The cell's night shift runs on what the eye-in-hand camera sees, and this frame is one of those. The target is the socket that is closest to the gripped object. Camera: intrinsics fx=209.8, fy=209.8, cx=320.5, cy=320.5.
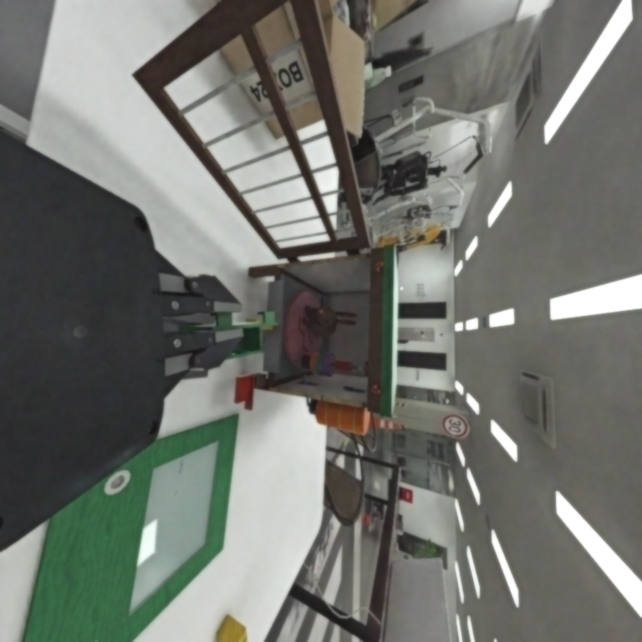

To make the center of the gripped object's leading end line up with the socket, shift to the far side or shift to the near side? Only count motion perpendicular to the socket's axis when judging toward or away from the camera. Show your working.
Leading end at (215, 339), socket at (164, 338)
Gap along the axis ≈ 27.8 mm
Pushed straight in, it lands at (196, 338)
Its miss has a component of 31.4 px to the far side
Scale that way ≈ 1.04 px/mm
Offset = 31.4 / 1.04 = 30.2 mm
So: Near side
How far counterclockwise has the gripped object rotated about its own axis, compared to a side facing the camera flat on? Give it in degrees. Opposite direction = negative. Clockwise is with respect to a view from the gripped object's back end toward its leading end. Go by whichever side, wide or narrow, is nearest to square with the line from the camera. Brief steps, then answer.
Across its leading end, its midline runs from (214, 324) to (216, 355)
Square to the camera, that would run from (217, 324) to (213, 355)
So it's rolled about 11° counterclockwise
So: 11
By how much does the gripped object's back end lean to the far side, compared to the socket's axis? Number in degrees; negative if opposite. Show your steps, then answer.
If it were straight, the gripped object would be seen about 40° from end-on
It's seen about 30° from end-on
Its back end leans 40 - 30 = 10° to the near side, so its leading end points to the far side
So: -10
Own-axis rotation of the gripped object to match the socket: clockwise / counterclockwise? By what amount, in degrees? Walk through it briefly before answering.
Across its leading end, its midline runs from (214, 324) to (216, 355)
Matched to the socket, that would run from (217, 324) to (213, 355)
So it's rolled about 11° counterclockwise
So: 11° clockwise
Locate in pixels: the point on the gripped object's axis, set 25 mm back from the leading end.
(231, 340)
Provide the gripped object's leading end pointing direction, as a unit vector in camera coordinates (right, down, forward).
[-0.83, 0.01, 0.55]
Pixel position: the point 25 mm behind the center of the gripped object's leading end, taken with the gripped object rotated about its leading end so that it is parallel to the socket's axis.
(235, 341)
